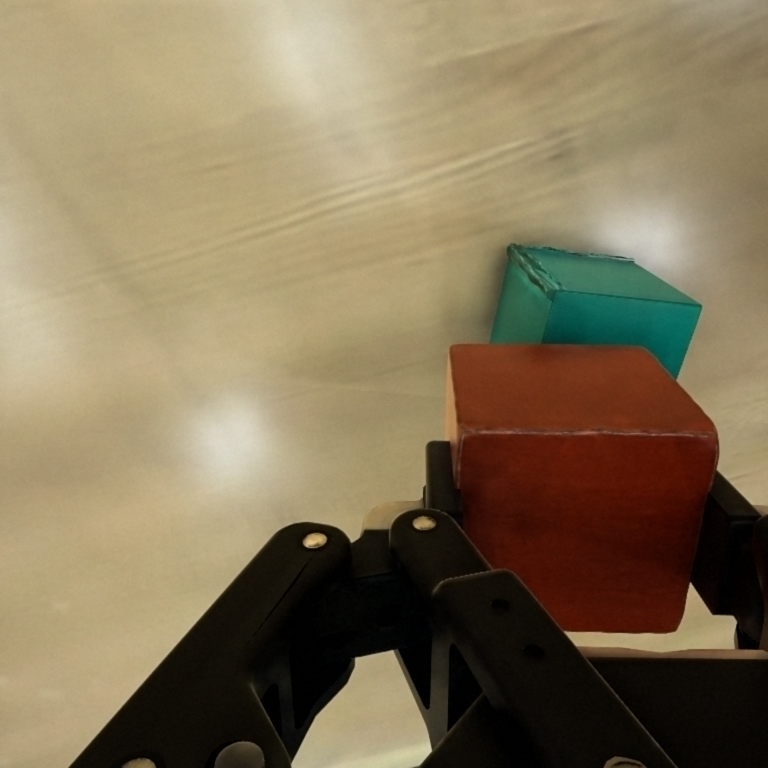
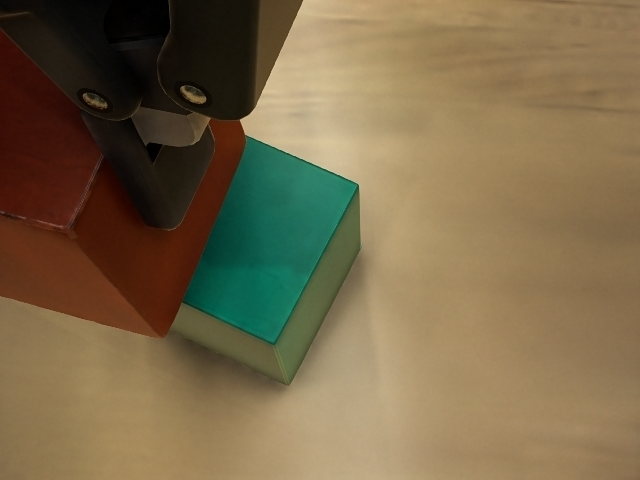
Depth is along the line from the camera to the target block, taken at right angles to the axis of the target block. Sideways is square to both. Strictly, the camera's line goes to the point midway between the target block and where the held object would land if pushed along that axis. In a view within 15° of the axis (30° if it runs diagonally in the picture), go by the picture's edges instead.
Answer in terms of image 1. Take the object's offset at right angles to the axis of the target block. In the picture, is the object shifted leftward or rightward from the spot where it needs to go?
It's shifted leftward.
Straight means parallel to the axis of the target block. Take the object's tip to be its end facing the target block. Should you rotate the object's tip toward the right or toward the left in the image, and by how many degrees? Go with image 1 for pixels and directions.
Toward the left, 5°
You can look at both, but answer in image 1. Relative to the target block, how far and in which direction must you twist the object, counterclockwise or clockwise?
Twist it 8° clockwise.
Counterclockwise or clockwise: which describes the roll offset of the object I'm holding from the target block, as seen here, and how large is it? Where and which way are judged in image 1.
Counterclockwise, 8°.
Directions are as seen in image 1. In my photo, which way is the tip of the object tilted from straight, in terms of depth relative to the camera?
Away from the camera
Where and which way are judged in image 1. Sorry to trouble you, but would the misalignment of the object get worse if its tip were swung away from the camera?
Yes
